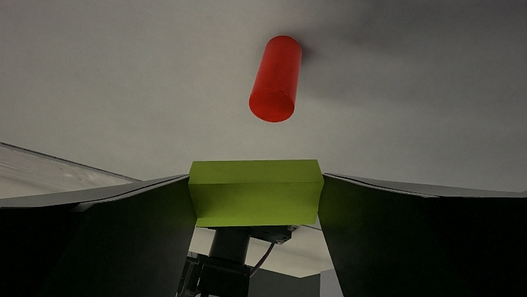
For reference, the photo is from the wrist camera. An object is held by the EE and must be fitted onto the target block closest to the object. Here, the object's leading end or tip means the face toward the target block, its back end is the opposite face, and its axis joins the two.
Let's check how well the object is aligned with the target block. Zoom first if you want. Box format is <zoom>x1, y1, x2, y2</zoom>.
<zoom>150, 50, 340, 240</zoom>
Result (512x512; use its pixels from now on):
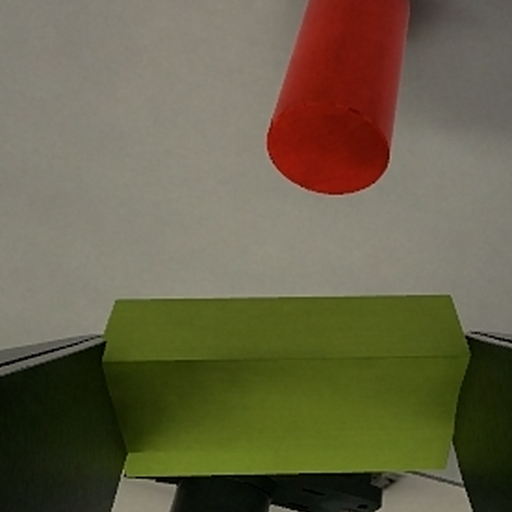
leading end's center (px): (285, 356)
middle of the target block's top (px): (326, 153)
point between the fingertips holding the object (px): (284, 330)
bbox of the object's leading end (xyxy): [114, 293, 451, 412]
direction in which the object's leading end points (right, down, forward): [-0.03, -0.60, 0.80]
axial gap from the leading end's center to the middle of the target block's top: 43.3 mm
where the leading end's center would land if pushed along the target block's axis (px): (326, 167)

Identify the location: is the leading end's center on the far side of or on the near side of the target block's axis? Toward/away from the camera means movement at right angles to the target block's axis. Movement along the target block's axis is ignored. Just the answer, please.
far side

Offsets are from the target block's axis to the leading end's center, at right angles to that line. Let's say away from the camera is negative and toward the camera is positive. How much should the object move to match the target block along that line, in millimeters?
+3.8 mm

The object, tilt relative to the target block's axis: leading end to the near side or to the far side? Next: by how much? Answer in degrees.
19° to the far side

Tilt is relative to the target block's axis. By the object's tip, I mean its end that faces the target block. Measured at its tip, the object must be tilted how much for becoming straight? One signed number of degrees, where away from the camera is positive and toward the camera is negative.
-19°

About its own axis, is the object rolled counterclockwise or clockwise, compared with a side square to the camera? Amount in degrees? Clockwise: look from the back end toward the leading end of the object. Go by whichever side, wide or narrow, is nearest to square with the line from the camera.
1° counterclockwise

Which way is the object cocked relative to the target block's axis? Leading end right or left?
left

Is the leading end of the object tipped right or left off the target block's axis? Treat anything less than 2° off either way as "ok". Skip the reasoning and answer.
left
